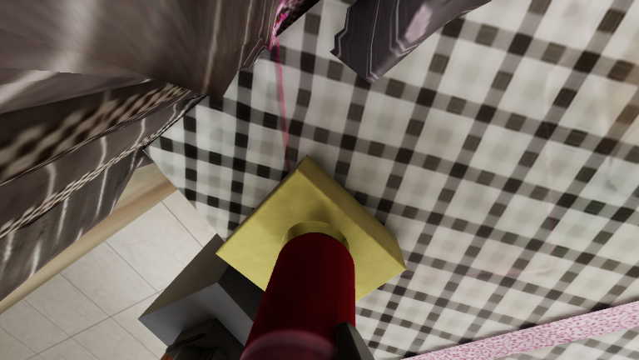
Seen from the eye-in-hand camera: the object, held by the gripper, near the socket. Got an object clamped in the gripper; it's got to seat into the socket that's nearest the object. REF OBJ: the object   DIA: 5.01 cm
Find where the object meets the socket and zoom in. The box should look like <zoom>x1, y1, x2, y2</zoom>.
<zoom>230, 90, 500, 360</zoom>
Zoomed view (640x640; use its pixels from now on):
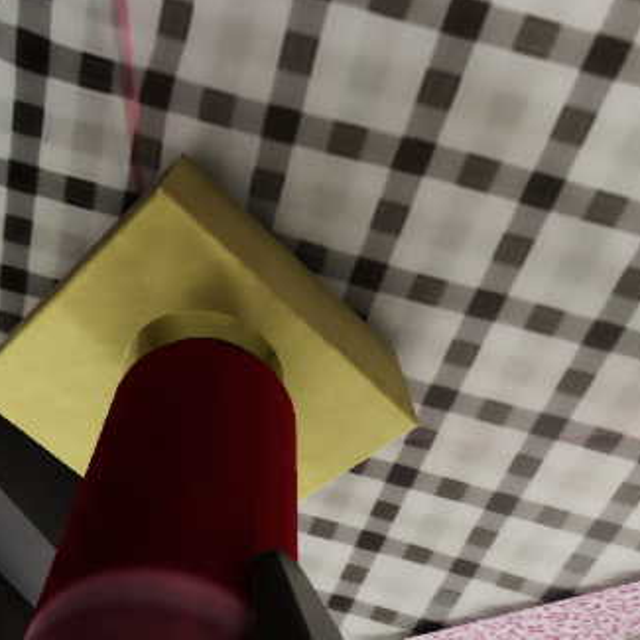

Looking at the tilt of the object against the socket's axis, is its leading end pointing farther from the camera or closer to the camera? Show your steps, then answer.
If it were straight, the object would be seen about 42° from end-on
It's seen about 33° from end-on
Its tail end leans 42 - 33 = 9° closer to the camera, so its leading end points farther from the camera
=> Farther

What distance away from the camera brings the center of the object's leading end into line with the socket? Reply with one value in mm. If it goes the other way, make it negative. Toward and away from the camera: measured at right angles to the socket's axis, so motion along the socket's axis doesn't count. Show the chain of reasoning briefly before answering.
Leading end at [205, 408], socket at [201, 381]
Gap along the axis ≈ 13.8 mm
Pushed straight in, it lands at [211, 377]
Its miss has a component of 6.2 px closer to the camera
Scale that way ≈ 2.64 px/mm
Offset = 6.2 / 2.64 = 2.3 mm
=> 2.3
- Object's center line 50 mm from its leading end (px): [179, 556]
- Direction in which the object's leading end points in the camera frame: [0.09, -0.22, 0.97]
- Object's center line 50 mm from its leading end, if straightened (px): [173, 584]
